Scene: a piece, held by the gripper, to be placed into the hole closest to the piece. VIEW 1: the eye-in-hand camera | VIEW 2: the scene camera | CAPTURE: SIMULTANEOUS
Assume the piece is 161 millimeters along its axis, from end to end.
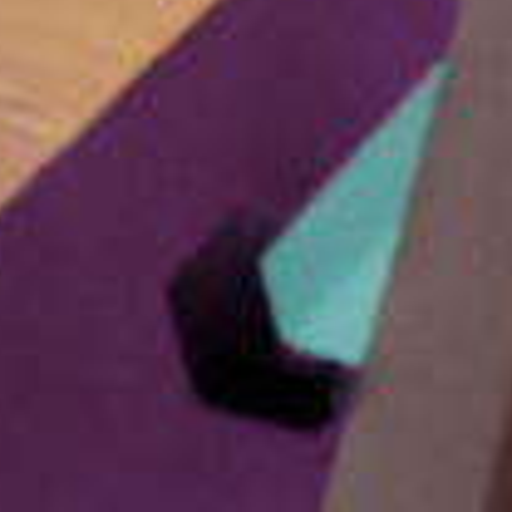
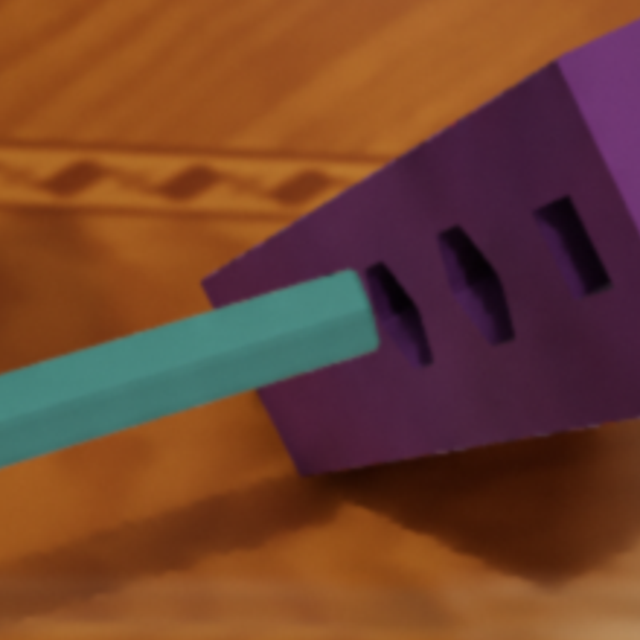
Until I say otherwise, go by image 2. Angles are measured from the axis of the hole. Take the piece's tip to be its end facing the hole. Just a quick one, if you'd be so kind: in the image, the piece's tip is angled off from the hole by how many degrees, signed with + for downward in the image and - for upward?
+9.5°
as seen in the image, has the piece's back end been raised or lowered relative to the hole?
it's been raised.
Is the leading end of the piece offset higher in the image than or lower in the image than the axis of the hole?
Higher
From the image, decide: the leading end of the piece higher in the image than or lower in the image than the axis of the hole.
Higher
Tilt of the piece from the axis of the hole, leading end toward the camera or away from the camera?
Toward
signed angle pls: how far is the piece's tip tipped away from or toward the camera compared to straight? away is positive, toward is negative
-9.4°
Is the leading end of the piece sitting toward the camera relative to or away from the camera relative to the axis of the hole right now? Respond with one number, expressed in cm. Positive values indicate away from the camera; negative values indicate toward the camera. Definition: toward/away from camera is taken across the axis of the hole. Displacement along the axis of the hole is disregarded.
0.01
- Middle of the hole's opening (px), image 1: [280, 317]
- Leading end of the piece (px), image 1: [334, 288]
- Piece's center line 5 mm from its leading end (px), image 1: [363, 258]
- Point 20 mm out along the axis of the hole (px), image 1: [307, 199]
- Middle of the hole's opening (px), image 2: [475, 286]
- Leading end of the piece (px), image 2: [365, 309]
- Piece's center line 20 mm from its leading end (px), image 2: [155, 373]
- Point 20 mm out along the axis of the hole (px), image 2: [294, 379]
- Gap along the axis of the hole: 1.08 cm
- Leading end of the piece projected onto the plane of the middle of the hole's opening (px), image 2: [461, 260]
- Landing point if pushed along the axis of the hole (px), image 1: [318, 348]
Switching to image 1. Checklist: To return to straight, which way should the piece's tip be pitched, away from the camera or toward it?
The tip should be pitched 3.8° away from the camera.
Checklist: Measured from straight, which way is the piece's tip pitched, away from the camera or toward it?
The tip is pitched 3.8° toward the camera.
